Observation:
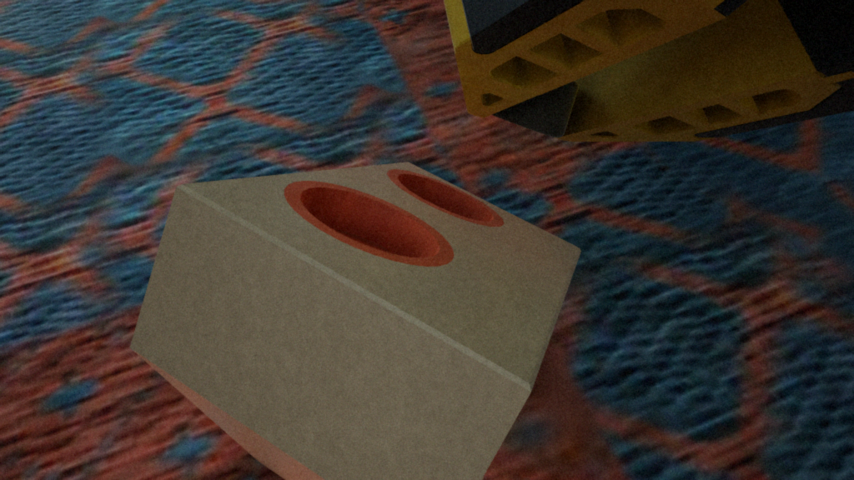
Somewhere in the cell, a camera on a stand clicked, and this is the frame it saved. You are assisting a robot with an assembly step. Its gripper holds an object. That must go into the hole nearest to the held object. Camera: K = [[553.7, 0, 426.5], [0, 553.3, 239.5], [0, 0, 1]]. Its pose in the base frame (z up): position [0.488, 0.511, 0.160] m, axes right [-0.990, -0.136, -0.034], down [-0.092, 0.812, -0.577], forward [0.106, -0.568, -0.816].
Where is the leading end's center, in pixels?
(514, 121)

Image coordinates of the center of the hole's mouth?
(446, 196)

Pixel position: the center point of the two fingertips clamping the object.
(508, 104)

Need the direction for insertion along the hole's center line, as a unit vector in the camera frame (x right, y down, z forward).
[-0.39, 0.87, 0.29]

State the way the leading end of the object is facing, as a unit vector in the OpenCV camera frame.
[-0.33, 0.90, 0.29]

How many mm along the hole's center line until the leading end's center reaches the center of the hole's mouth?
23.9 mm

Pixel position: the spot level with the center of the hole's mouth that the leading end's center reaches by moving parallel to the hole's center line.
(474, 205)

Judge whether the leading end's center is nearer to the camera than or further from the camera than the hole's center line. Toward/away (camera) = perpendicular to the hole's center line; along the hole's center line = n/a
Further

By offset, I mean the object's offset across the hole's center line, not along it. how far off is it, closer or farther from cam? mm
farther, 5.2 mm

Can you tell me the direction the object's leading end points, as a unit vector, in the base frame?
[0.28, 0.61, -0.74]

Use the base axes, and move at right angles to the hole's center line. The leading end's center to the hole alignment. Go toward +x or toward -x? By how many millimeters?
+x, 7.3 mm

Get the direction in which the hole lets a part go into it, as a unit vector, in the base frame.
[0.34, 0.59, -0.73]
